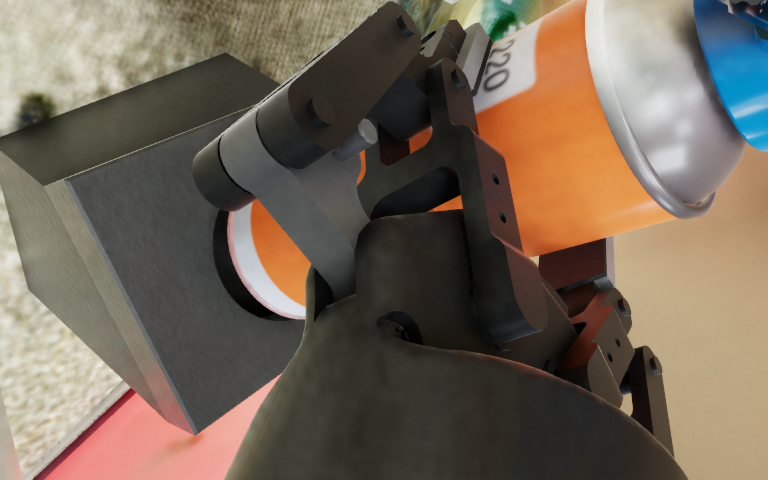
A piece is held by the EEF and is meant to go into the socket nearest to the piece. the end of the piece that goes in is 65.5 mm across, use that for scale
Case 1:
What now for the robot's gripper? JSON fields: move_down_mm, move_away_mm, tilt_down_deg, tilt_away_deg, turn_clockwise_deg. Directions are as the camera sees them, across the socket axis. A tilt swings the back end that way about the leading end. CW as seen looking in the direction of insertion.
{"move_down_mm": 0.1, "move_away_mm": 0.0, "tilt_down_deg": 13, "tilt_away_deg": -5, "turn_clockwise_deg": 0}
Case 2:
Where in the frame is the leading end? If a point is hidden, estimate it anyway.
[294, 243]
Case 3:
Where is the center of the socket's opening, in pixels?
[284, 244]
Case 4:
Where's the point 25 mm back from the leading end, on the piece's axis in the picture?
[331, 228]
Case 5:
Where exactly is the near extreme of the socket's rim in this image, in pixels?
[212, 246]
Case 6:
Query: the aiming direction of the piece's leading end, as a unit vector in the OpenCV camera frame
[-0.69, 0.25, 0.68]
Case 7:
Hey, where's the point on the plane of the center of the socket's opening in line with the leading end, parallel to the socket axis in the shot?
[284, 243]
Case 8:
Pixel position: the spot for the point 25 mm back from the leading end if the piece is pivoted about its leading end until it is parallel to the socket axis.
[328, 242]
